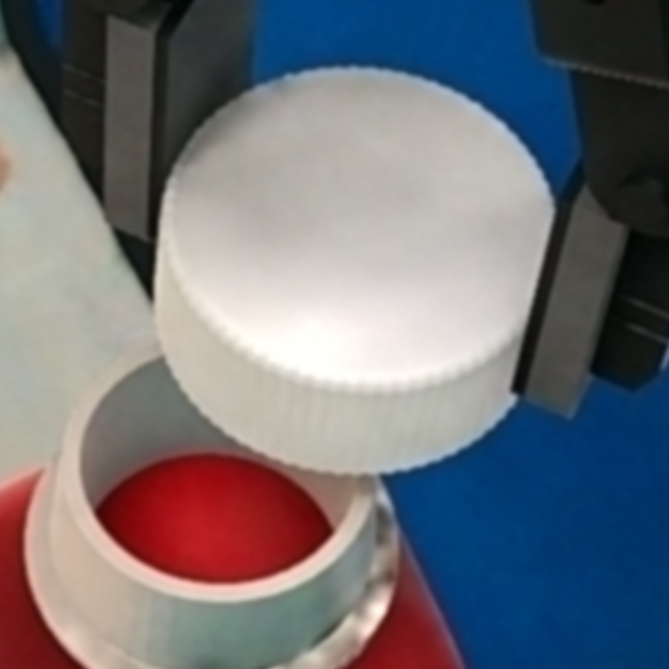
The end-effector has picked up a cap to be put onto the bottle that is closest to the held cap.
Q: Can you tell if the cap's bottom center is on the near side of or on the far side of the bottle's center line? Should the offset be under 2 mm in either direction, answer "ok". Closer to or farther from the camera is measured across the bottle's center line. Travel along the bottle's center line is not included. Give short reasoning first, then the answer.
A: Bottom at [348, 311], bottle at [218, 462]
Gap along the axis ≈ 6.3 mm
Pushed straight on, it lands at [343, 343]
Its miss has a component of 132.9 px to the far side
Scale that way ≈ 8.05 px/mm
Offset = 132.9 / 8.05 = 16.5 mm
=> Far side
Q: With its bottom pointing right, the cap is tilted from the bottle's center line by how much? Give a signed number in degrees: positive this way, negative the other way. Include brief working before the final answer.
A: Bottom at [348, 311]
10 mm back along its center line: [356, 256]
If it were straight, that would be at [355, 257]
The difference has a component of 0.0 px right
At about 9.76 px/mm, that's 0.0 / 9.76 = 0.0 mm
Its top leans asin(0.0 / 10) = 0° that way
=> 0
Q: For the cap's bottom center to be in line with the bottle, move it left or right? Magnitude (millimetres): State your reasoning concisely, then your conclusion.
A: Bottom at [348, 311], bottle at [218, 462]
Gap along the axis ≈ 6.3 mm
Pushed straight on, it lands at [343, 343]
Its miss has a component of 109.5 px right
Scale that way ≈ 9.48 px/mm
Offset = 109.5 / 9.48 = 11.6 mm
=> Left, 11.6 mm
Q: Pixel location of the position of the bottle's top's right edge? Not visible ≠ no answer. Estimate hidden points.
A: [378, 481]
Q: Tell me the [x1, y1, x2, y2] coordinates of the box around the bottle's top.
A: [61, 328, 376, 601]
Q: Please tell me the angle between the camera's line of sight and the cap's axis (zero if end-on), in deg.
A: 35 degrees
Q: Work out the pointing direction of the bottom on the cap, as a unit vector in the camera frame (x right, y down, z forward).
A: [-0.04, 0.52, 0.85]
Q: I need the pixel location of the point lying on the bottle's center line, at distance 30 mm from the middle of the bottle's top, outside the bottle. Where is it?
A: [233, 304]
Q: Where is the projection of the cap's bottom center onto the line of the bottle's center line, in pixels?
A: [221, 431]
